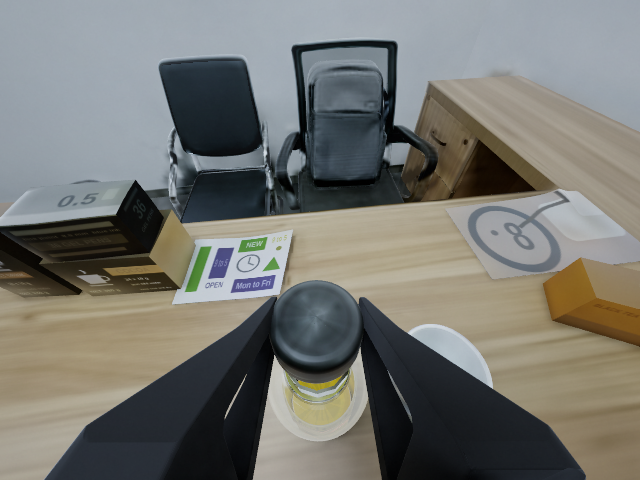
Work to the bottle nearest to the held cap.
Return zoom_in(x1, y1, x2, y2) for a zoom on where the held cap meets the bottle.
zoom_in(220, 250, 410, 440)
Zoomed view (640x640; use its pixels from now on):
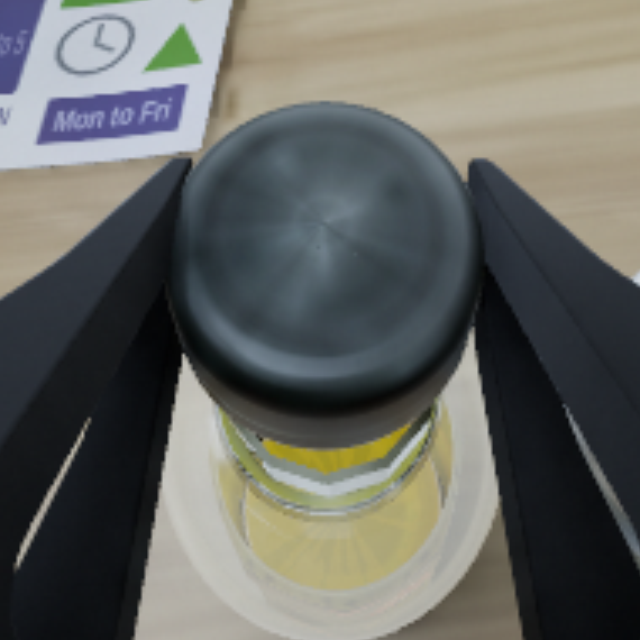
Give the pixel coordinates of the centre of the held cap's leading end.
(325, 284)
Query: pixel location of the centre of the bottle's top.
(329, 350)
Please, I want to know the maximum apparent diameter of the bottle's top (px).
245 px
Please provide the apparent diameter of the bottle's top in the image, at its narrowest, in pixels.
224 px
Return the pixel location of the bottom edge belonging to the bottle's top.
(328, 484)
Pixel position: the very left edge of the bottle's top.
(216, 350)
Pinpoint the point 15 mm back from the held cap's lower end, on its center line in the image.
(324, 234)
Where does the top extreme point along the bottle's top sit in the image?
(329, 238)
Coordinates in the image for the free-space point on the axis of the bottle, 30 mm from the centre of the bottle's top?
(323, 288)
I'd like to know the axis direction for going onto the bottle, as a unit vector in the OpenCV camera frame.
[0.02, 0.64, 0.77]
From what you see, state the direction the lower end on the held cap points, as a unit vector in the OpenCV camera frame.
[0.00, 0.71, 0.71]
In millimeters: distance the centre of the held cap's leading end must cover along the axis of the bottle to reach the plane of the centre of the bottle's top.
Hard to tell when looking along the axis: about 16 to 31 mm. A look from the side would help.
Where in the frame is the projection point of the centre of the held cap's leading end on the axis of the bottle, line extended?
(325, 312)
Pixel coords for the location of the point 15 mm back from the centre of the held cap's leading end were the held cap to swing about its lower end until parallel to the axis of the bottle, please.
(321, 245)
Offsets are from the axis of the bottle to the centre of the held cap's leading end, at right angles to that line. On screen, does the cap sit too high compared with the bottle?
Yes
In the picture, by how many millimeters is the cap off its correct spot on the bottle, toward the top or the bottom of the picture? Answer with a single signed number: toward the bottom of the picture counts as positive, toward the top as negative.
-3.8 mm
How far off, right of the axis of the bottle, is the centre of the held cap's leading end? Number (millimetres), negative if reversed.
-0.2
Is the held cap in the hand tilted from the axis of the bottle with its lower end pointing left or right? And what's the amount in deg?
left, 1.0°
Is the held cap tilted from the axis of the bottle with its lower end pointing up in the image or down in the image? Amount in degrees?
down, 5.3°
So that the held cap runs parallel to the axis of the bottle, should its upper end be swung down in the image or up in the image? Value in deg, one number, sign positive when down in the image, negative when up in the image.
5.3
